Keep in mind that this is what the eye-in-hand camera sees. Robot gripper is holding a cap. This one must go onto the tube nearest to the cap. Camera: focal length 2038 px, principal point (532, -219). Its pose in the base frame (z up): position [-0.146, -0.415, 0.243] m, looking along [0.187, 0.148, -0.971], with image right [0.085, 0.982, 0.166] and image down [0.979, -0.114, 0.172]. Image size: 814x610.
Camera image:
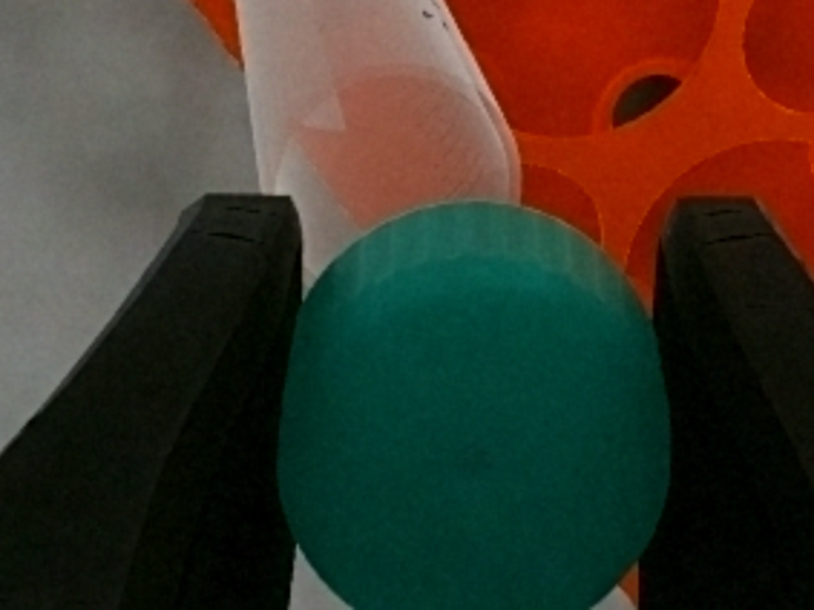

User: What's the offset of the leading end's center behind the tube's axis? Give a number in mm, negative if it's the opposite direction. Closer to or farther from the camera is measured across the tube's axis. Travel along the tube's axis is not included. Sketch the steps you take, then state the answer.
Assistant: Leading end at (472, 388), tube at (393, 189)
Gap along the axis ≈ 20.1 mm
Pushed straight on, it lands at (429, 245)
Its miss has a component of 64.4 px away from the viewer
Scale that way ≈ 14.48 px/mm
Offset = 64.4 / 14.48 = 4.4 mm
=> 4.4
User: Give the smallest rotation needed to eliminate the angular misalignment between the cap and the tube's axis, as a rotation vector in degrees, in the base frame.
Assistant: [-6, 8, 0]
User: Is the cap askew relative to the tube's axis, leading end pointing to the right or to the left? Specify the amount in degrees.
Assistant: Right, 5°
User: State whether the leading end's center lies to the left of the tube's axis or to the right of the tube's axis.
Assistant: Right
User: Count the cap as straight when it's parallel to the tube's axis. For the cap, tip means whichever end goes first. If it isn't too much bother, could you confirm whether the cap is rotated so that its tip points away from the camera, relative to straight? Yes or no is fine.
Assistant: Yes
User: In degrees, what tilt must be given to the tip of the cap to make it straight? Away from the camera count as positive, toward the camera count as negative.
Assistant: -9°
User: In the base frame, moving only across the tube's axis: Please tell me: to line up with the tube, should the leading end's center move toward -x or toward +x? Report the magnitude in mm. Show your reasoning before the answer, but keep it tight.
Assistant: Move to the right ≈ -1.2 mm, along [-0.16, 0.99, 0.00]
Move away from the viewer ≈ -4.4 mm, along [0.99, 0.16, 0.00]
x: -1.2 × -0.16 + -4.4 × 0.99 = -4.2 mm
=> -x, 4.2 mm
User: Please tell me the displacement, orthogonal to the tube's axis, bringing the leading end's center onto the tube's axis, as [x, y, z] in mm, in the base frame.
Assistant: [-4.2, -1.9, 0.0]
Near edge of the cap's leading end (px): (422, 204)
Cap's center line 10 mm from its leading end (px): (474, 455)
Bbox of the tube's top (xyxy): [263, 62, 522, 312]
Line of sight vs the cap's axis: 19°
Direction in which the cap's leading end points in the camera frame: [-0.04, -0.04, 1.00]
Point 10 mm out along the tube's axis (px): (410, 250)
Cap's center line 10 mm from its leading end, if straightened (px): (499, 478)
